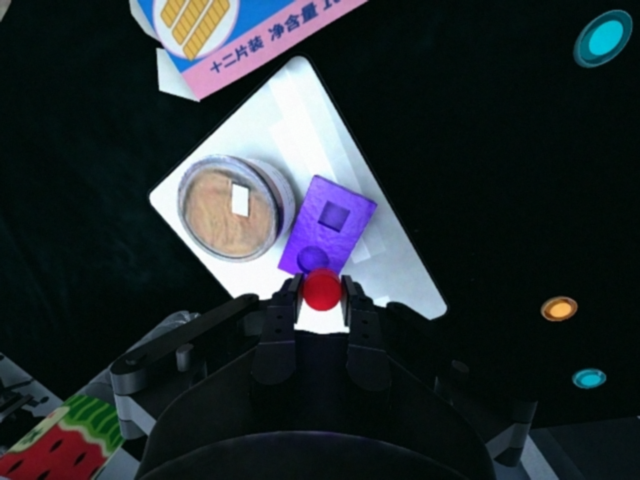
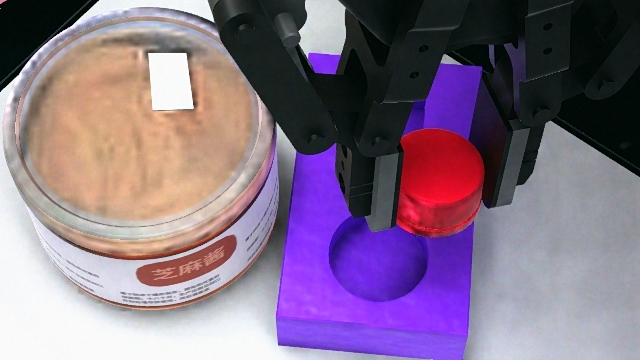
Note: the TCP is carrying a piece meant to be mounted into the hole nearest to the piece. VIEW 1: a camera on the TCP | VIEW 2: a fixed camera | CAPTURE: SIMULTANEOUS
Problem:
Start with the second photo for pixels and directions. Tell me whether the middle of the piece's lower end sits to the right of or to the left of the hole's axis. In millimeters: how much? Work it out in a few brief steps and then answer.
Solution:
Leading end at (431, 196), hole at (378, 254)
Gap along the axis ≈ 37.1 mm
Pushed straight in, it lands at (423, 250)
Its miss has a component of 44.1 px right
Scale that way ≈ 3.1 px/mm
Offset = 44.1 / 3.1 = 14.2 mm
=> right, 14.2 mm
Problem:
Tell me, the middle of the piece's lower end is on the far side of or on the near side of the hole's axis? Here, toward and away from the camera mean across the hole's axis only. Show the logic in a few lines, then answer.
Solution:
The second photo: leading end at (431, 196), hole at (378, 254)
The first photo: leading end at (322, 285), hole at (312, 261)
Let g be the gap along the axis, d the offset away from the second photo's camera, and s the offset to the right in the second photo
s ≈ 14.2 mm
In the second photo it looks 18.4 mm out along the axis: 0.43 g + 0.9 d - 0.03 s = 18.4
In the first photo it looks 15.9 mm out along the axis: 0.47 g - 0.88 d + 0.1 s = 15.9
Solving: g = 36.9 mm, d = 3.3 mm
=> far side
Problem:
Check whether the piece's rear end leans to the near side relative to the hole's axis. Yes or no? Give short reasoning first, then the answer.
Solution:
If it were straight, the piece would be seen about 28° from end-on
It's seen about 39° from end-on
Its rear end leans 39 - 28 = 11° to the far side, so its leading end points to the near side
=> no
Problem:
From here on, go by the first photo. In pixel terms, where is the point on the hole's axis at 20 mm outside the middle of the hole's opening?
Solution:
(308, 271)
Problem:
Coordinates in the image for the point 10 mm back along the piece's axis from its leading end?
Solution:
(322, 291)
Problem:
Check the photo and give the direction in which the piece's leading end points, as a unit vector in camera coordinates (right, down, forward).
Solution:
[0.03, -0.18, 0.98]
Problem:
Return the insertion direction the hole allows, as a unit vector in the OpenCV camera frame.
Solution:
[0.13, -0.34, 0.93]
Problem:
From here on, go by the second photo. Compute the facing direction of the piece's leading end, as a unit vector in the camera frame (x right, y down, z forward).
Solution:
[-0.03, 0.63, 0.77]
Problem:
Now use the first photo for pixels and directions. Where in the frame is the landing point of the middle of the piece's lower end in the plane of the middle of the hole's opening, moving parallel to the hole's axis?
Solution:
(326, 264)
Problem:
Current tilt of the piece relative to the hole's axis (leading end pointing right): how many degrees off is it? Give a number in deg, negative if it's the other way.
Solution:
-3
